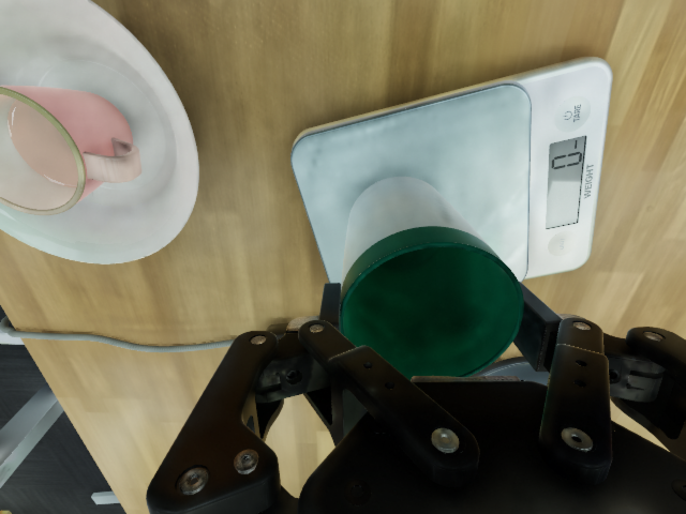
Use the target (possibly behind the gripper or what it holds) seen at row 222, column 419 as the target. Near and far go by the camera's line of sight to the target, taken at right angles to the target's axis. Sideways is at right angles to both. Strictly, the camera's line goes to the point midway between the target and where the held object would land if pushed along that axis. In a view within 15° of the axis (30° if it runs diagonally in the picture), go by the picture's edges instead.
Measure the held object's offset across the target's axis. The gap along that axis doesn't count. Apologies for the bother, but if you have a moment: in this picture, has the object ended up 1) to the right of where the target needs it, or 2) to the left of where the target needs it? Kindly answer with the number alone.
2

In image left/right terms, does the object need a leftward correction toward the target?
No

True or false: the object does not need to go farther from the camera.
False

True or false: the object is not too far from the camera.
True
